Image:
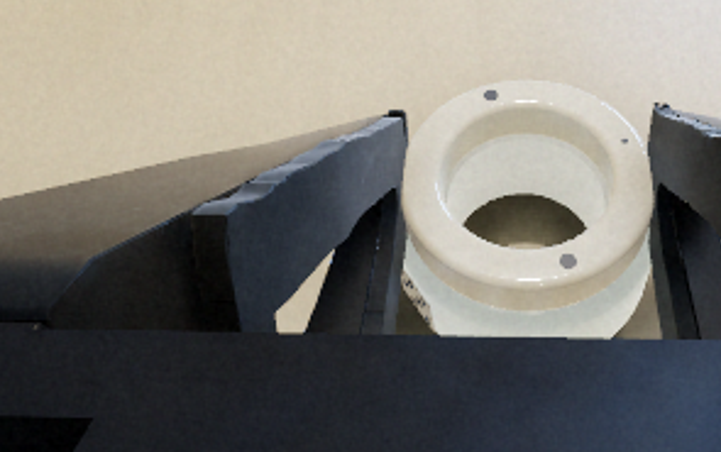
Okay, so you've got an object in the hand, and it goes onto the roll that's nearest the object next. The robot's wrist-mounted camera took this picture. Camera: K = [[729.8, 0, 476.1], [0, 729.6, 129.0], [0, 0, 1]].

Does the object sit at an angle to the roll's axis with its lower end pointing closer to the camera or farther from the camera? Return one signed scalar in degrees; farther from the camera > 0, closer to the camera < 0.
0
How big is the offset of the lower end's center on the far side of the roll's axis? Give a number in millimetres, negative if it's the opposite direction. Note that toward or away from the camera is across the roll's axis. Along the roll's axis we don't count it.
-1.8
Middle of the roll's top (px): (525, 201)
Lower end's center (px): (525, 200)
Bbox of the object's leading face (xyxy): [404, 108, 648, 314]
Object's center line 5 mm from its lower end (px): (525, 183)
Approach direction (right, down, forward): [0.04, 0.63, 0.78]
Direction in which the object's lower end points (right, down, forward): [0.05, 0.63, 0.78]
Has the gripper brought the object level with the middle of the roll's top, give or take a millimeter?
No
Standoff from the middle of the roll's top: 2.8 mm
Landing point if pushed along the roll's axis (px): (525, 210)
